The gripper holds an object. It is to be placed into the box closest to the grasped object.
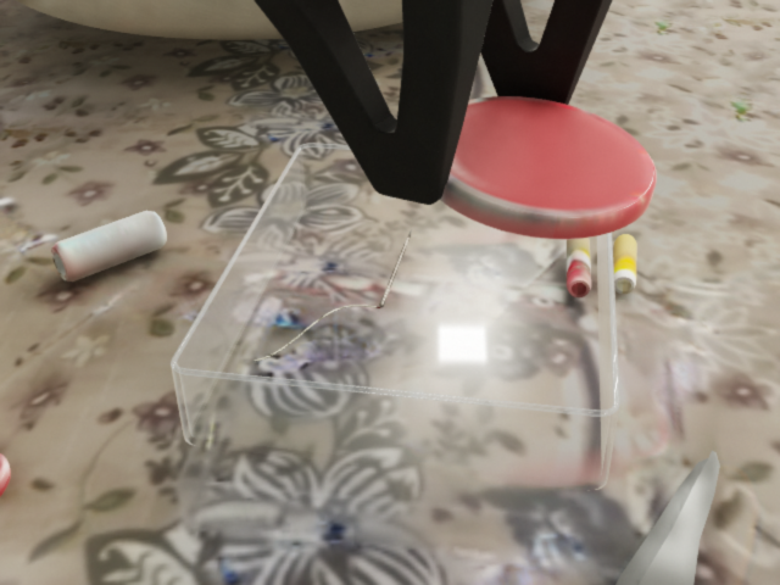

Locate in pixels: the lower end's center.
[531, 173]
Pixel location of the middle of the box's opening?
[423, 248]
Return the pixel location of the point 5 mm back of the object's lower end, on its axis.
[536, 151]
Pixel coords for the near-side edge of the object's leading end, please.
[534, 240]
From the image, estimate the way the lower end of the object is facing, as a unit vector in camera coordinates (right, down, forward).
[-0.09, 0.78, 0.62]
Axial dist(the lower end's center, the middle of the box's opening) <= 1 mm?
no
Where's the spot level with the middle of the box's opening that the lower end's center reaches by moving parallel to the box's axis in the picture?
[523, 282]
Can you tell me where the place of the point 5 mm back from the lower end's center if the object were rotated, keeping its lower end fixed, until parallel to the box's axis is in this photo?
[533, 150]
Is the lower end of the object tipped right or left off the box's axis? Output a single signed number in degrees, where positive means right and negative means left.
-6.3
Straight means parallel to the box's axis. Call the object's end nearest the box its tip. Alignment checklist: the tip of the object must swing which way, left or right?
right
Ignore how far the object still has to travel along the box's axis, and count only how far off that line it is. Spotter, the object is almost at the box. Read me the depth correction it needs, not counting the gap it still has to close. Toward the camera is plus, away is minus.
-12.8 mm
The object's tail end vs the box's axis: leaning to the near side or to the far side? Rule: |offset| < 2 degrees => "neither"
near side
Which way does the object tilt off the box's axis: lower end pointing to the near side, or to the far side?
far side
